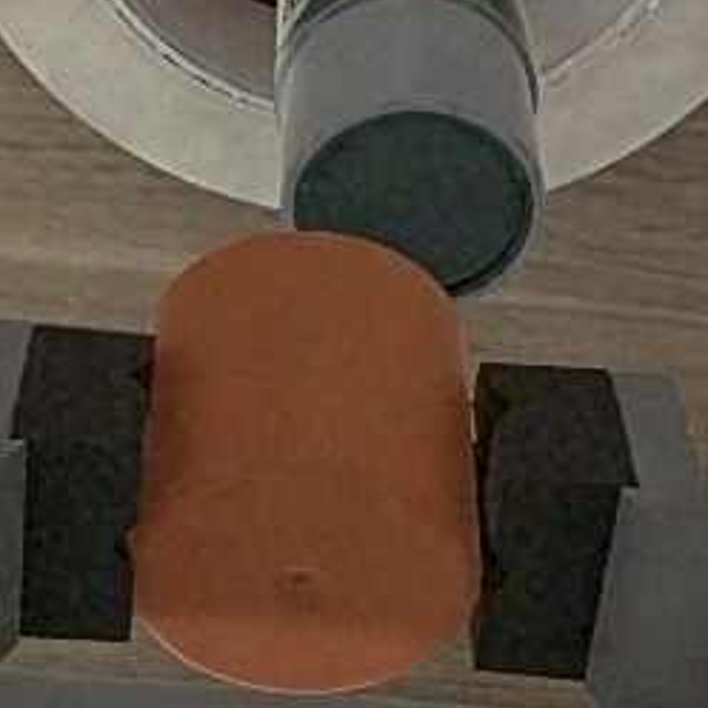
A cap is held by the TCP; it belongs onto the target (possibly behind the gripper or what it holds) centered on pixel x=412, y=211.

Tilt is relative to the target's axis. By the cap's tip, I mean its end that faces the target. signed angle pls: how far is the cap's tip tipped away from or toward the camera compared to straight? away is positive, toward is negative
-5°

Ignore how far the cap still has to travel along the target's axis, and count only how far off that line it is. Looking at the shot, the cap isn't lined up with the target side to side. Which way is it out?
Left

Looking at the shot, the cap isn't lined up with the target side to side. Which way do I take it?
Right

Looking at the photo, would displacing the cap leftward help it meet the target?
No

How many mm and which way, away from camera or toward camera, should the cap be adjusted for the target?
0.7 mm away from the camera.

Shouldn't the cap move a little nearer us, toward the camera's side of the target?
No

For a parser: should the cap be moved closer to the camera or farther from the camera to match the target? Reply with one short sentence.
It should be moved farther from the camera.
